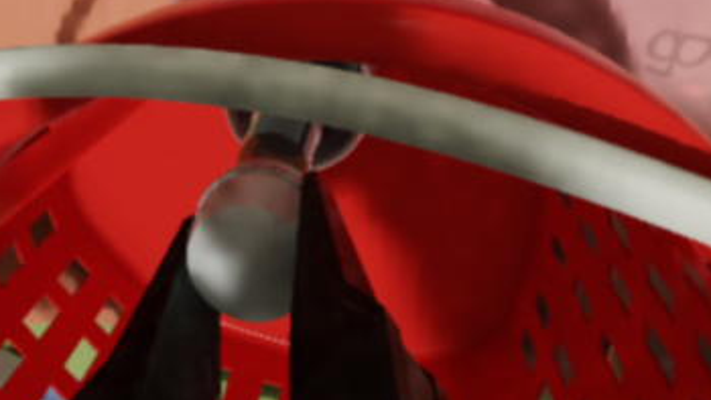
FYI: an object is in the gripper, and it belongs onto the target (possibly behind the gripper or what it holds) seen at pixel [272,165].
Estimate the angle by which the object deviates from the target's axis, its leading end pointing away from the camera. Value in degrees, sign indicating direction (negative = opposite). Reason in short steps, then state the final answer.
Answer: If it were straight, the object would be seen about 38° from end-on
It's seen about 33° from end-on
Its tail end leans 38 - 33 = 5° towards the camera, so its leading end points away from the camera
Final answer: 5
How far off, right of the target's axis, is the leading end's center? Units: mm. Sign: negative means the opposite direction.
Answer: 1.8
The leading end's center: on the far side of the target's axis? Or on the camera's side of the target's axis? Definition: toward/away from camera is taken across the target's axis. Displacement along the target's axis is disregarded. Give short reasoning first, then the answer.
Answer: Leading end at (266, 212), target at (272, 165)
Gap along the axis ≈ 10.9 mm
Pushed straight on, it lands at (277, 178)
Its miss has a component of 9.7 px away from the camera
Scale that way ≈ 4.39 px/mm
Offset = 9.7 / 4.39 = 2.2 mm
Final answer: Far side
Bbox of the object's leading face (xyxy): [209, 156, 325, 266]
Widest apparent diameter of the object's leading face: 120 px
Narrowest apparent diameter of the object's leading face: 106 px
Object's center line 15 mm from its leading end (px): (248, 264)
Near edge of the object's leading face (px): (284, 161)
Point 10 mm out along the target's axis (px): (261, 196)
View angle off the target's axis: 34°
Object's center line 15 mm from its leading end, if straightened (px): (247, 272)
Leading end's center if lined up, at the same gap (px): (260, 199)
